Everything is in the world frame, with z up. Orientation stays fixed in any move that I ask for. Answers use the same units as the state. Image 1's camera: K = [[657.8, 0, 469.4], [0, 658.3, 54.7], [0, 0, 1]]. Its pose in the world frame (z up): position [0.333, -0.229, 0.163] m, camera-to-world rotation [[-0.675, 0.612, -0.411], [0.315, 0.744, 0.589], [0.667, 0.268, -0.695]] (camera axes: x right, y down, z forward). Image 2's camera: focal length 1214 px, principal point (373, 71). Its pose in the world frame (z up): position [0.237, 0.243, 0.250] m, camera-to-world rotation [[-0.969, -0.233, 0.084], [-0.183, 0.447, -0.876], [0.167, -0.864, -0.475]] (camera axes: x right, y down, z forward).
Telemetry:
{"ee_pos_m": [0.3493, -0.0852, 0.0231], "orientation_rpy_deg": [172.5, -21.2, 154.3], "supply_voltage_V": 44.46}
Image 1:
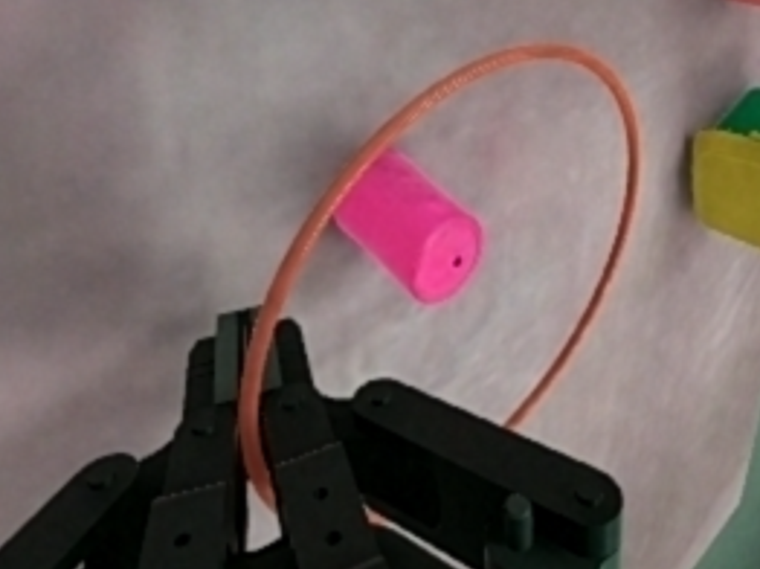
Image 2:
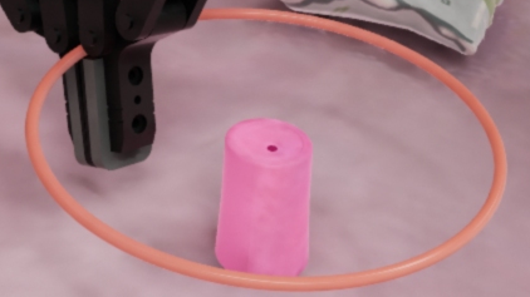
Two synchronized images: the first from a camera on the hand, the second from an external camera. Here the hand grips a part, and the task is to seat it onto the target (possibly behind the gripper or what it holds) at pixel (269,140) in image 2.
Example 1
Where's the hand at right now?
[0.3493, -0.0852, 0.0231]
